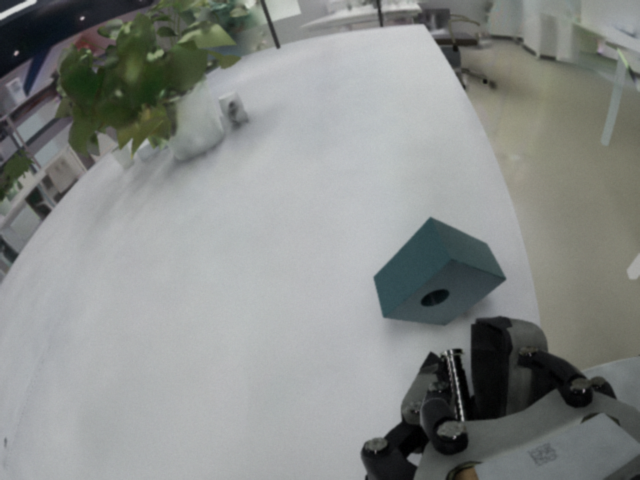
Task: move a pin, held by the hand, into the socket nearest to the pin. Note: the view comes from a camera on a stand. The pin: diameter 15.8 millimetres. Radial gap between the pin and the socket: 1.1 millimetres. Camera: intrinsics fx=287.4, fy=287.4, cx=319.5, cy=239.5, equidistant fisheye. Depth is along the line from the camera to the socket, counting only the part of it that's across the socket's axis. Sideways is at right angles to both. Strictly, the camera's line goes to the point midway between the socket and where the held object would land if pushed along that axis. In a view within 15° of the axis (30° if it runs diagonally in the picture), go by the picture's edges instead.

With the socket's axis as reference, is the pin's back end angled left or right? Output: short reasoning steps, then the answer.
Leading end at [450, 353]
30 mm back along its center line: [459, 405]
If it were straight, that would be at [464, 404]
The difference has a component of 5.0 px left
At about 1.93 px/mm, that's 5.0 / 1.93 = 2.6 mm
Its back end leans asin(2.6 / 30) = 5° that way, so its leading end points right
So: Left
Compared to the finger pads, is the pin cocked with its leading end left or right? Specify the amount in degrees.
2° right
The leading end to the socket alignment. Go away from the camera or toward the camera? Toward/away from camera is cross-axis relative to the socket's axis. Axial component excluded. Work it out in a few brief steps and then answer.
Leading end at [450, 353], socket at [435, 298]
Gap along the axis ≈ 33.0 mm
Pushed straight in, it lands at [434, 304]
Its miss has a component of 5.4 px away from the camera
Scale that way ≈ 0.73 px/mm
Offset = 5.4 / 0.73 = 7.4 mm
So: Toward
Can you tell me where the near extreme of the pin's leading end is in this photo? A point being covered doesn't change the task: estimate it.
[448, 349]
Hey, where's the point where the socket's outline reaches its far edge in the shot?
[437, 304]
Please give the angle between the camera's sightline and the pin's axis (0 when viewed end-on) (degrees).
72
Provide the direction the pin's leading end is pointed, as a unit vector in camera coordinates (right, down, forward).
[0.01, -0.72, 0.69]
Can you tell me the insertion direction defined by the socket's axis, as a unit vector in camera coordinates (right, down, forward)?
[-0.08, -0.72, 0.69]
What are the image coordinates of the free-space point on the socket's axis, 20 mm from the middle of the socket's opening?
[445, 328]
